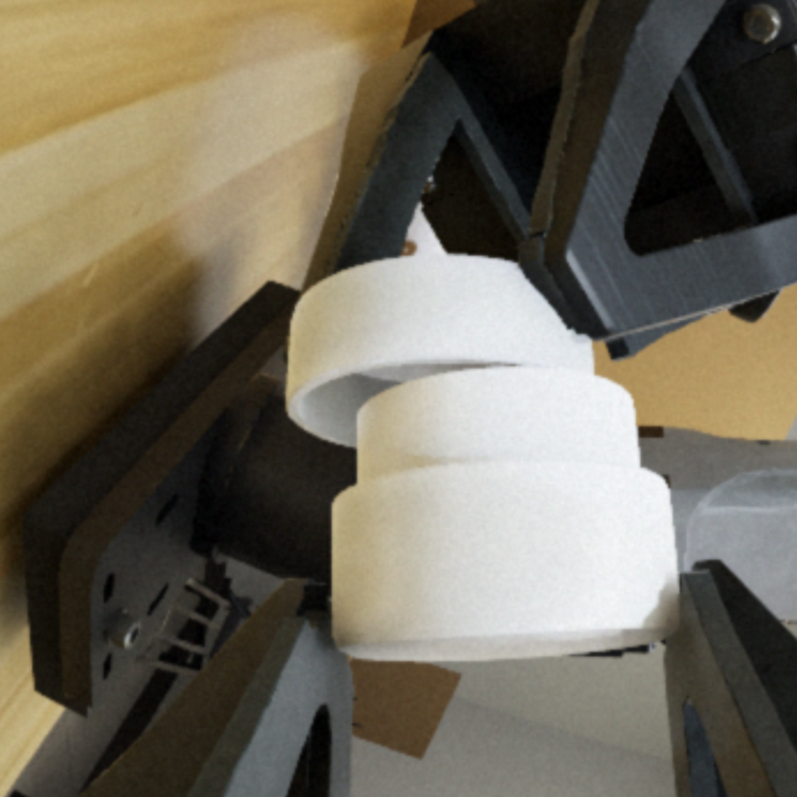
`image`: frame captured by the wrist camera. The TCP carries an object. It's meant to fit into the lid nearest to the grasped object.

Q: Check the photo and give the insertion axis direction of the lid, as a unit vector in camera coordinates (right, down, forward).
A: [-0.03, -0.92, 0.40]
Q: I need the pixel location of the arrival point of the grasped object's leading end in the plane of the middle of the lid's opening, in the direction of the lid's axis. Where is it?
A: x=495, y=405
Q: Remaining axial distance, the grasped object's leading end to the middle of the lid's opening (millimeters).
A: 1.5 mm
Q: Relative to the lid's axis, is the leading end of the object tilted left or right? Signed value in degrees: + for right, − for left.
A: -1
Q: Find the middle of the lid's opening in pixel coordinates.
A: x=441, y=415
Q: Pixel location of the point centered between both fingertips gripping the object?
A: x=503, y=612
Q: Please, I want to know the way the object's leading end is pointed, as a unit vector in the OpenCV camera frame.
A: [-0.05, -0.91, 0.41]
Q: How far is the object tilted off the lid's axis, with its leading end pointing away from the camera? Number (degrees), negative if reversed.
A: 1
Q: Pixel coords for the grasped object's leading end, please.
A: x=495, y=418
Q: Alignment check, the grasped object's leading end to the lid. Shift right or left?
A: left
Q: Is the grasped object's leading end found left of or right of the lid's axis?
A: right
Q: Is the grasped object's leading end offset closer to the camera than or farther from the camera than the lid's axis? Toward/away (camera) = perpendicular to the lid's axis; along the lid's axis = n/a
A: closer
